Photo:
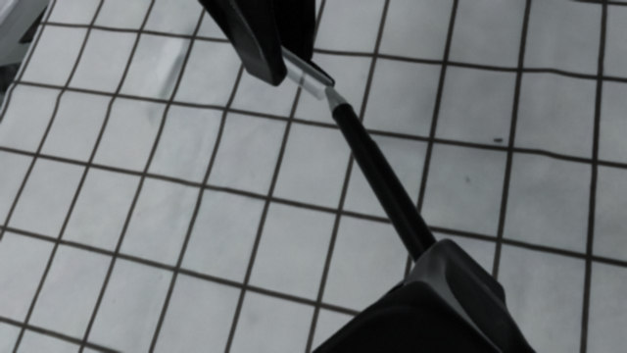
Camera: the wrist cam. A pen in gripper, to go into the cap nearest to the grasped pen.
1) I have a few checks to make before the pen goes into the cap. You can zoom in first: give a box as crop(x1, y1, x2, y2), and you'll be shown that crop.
crop(290, 30, 410, 150)
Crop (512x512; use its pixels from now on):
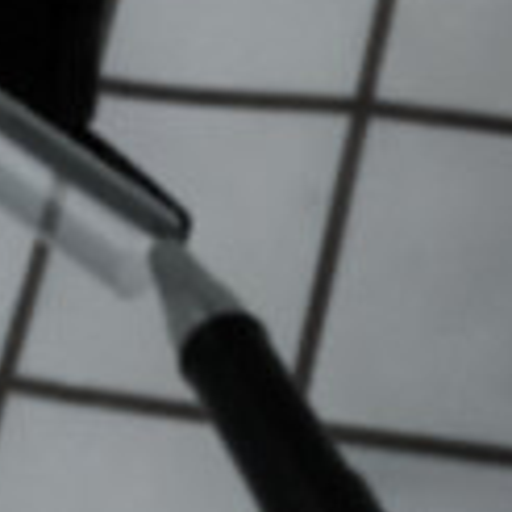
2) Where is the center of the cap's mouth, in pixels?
(149, 257)
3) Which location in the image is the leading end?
(163, 251)
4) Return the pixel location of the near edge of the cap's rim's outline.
(131, 245)
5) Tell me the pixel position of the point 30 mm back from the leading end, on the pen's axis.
(285, 456)
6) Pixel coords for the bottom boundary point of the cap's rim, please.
(122, 296)
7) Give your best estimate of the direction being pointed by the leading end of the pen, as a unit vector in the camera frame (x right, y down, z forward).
[-0.32, -0.69, 0.64]
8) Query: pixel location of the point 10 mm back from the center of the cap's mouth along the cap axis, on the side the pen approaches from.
(224, 311)
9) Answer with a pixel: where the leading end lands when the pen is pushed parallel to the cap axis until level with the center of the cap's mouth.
(133, 229)
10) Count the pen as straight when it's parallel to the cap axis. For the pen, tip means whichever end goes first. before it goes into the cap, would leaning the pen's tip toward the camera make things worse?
no
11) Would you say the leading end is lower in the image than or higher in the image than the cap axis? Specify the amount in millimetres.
higher, 1.3 mm
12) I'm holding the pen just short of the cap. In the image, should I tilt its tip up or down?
Down
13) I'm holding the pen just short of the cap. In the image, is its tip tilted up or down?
Up
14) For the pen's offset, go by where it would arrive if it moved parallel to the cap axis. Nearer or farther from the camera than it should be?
nearer
